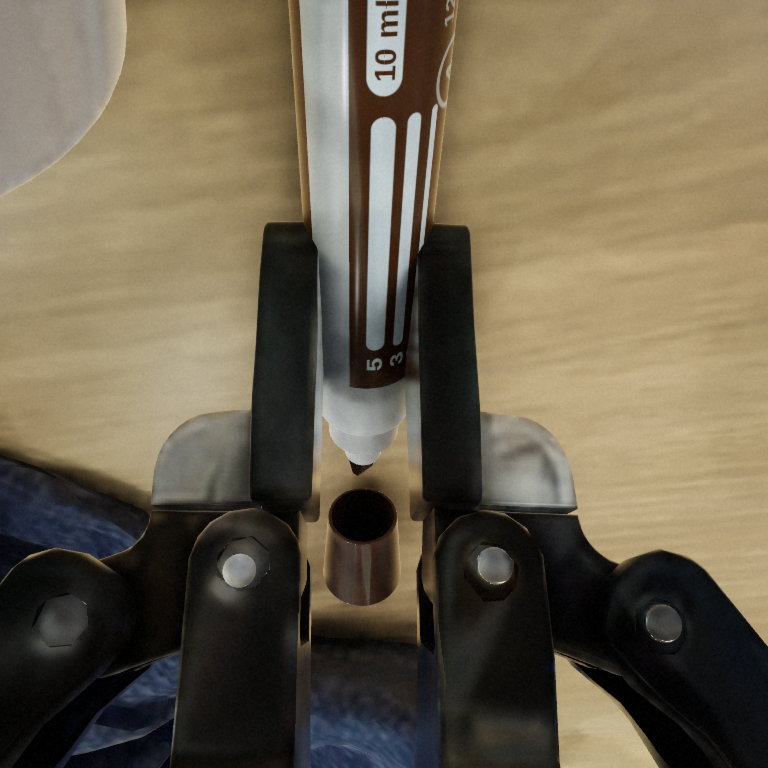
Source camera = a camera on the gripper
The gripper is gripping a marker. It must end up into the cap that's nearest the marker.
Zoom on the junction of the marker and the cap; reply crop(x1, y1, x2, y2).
crop(200, 330, 520, 650)
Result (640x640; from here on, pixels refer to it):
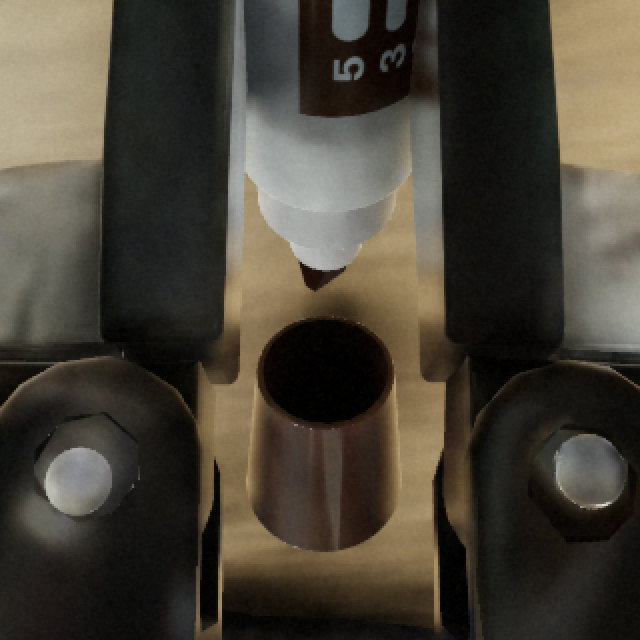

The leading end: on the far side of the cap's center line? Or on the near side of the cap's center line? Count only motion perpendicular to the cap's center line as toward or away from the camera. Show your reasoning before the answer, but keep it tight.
Leading end at [328, 280], cap at [325, 369]
Gap along the axis ≈ 22.5 mm
Pushed straight in, it lands at [326, 413]
Its miss has a component of 43.7 px to the near side
Scale that way ≈ 7.63 px/mm
Offset = 43.7 / 7.63 = 5.7 mm
Answer: near side

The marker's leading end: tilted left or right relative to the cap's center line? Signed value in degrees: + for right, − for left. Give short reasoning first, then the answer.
Leading end at [328, 280]
30 mm back along its center line: [333, 62]
If it were straight, that would be at [331, 47]
The difference has a component of 2.5 px right
At about 12.24 px/mm, that's 2.5 / 12.24 = 0.2 mm
Its rear end leans asin(0.2 / 30) = 0° that way
Answer: 0

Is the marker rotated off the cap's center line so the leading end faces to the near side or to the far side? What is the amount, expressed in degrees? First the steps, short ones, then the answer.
Leading end at [328, 280]
30 mm back along its center line: [333, 62]
If it were straight, that would be at [331, 47]
The difference has a component of 14.2 px to the near side
At about 8.1 px/mm, that's 14.2 / 8.1 = 1.8 mm
Its rear end leans asin(1.8 / 30) = 3° that way, so its leading end points to the far side
Answer: 3 degrees to the far side

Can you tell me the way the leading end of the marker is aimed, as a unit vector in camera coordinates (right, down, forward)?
[-0.04, 0.68, 0.73]

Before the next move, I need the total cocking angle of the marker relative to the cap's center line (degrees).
3
